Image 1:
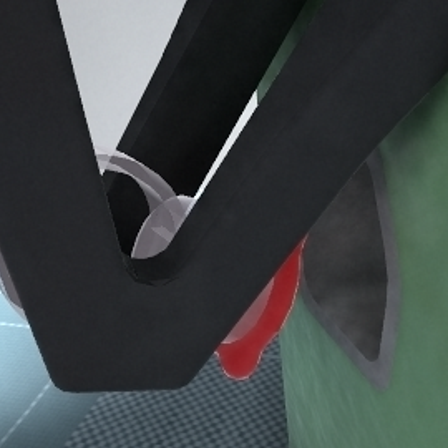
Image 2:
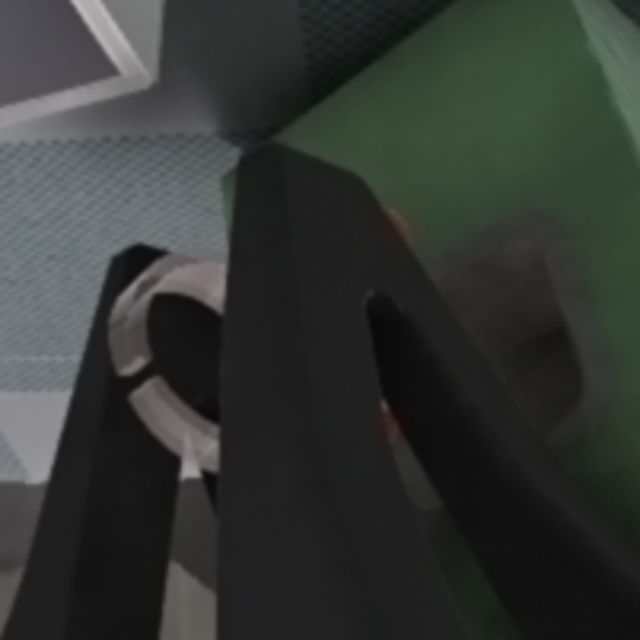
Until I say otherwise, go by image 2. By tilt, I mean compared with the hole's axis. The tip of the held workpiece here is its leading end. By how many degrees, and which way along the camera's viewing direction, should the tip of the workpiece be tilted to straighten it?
16° toward the camera

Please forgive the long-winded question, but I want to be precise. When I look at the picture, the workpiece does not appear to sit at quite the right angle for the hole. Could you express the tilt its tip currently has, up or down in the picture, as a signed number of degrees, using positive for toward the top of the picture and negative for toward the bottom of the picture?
+26°

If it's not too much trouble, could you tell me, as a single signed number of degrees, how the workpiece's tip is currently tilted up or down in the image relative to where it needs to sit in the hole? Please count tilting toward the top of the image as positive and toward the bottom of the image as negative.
+26°

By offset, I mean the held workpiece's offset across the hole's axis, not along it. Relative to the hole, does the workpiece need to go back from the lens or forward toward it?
Forward toward the lens, 1.8 mm.
